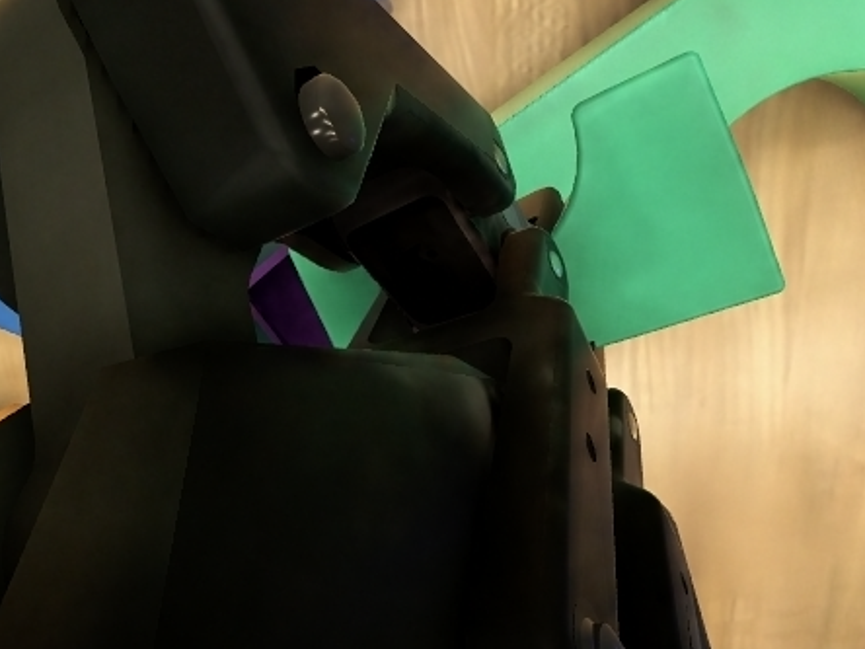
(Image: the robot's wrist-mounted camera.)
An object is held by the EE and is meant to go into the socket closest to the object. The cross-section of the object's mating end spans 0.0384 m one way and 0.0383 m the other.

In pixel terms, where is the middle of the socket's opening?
[329, 324]
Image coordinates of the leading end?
[356, 304]
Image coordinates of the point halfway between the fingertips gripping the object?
[530, 256]
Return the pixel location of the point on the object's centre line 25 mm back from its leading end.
[456, 265]
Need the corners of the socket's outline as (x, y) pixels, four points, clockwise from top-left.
[242, 293], [310, 235], [395, 348], [351, 432]
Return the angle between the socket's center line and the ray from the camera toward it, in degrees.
58.0
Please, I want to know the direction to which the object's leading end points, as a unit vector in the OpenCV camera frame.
[-0.83, 0.33, 0.45]
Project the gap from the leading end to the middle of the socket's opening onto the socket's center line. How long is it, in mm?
13.7 mm
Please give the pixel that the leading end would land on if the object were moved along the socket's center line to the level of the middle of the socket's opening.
[313, 331]
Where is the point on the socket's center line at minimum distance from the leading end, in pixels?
[371, 299]
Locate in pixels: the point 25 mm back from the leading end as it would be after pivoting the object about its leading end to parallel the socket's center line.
[447, 249]
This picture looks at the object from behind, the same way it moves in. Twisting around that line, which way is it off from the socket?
Clockwise.
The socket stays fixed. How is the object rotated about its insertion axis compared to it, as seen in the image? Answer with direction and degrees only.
clockwise 7.8 degrees
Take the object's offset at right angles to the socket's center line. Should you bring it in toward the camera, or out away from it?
Out away from it
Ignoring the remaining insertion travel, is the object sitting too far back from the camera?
No.
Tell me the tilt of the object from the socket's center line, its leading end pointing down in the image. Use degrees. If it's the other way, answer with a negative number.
-9.1
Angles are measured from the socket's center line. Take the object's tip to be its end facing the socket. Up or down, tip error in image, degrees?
Up 9.1°
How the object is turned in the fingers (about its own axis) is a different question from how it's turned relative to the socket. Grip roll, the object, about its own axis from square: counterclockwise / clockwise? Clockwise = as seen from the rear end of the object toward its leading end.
Clockwise
